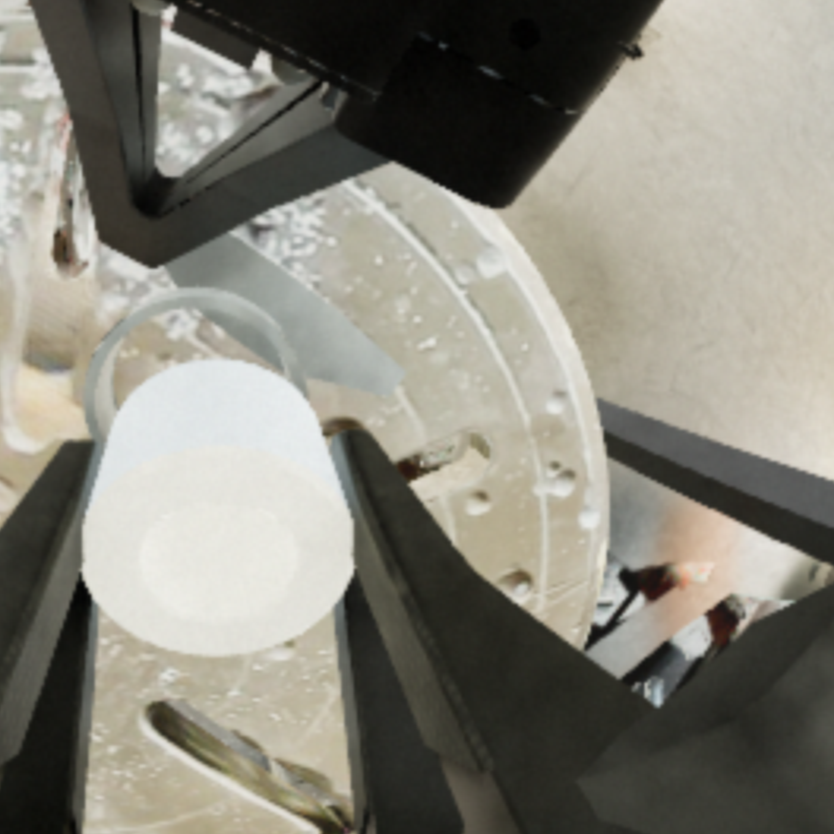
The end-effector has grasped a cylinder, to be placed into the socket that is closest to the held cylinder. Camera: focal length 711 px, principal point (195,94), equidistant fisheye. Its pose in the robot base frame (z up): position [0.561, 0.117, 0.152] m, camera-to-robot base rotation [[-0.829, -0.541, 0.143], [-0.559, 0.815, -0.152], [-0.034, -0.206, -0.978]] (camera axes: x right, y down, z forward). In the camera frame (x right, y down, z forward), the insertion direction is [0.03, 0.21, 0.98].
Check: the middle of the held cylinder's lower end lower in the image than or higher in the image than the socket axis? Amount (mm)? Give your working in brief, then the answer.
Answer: Leading end at (215,451), socket at (194,405)
Gap along the axis ≈ 8.9 mm
Pushed straight in, it lands at (215,437)
Its miss has a component of 31.6 px toward the bottom of the picture
Scale that way ≈ 5.37 px/mm
Offset = 31.6 / 5.37 = 5.9 mm
Answer: Lower, 5.9 mm
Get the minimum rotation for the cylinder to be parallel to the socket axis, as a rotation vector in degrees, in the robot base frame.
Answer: [9, 7, 0]
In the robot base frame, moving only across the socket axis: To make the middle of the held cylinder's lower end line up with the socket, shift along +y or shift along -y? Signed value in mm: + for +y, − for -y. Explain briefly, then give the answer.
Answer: Move right ≈ -3.7 mm, along [-0.83, -0.56, 0.00]
Move toward the bottom of the picture ≈ -5.9 mm, along [-0.56, 0.83, 0.00]
y: -3.7 × -0.56 + -5.9 × 0.83 = -2.8 mm
Answer: -2.8
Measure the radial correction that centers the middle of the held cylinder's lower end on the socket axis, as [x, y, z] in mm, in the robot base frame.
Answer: [6.4, -2.8, 0.0]
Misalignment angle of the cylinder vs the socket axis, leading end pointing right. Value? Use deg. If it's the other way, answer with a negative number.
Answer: -1
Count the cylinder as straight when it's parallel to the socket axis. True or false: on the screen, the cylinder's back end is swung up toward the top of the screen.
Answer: False
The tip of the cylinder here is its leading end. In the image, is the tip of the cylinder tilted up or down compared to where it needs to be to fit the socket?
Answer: up
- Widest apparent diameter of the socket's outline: 200 px
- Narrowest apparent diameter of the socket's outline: 187 px
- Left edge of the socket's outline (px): (94,402)
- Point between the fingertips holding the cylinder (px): (216,462)
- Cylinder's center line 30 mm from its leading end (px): (218,557)
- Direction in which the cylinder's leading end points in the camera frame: [0.01, 0.01, 1.00]
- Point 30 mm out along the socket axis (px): (186,454)
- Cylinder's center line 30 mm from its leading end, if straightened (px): (213,518)
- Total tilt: 11°
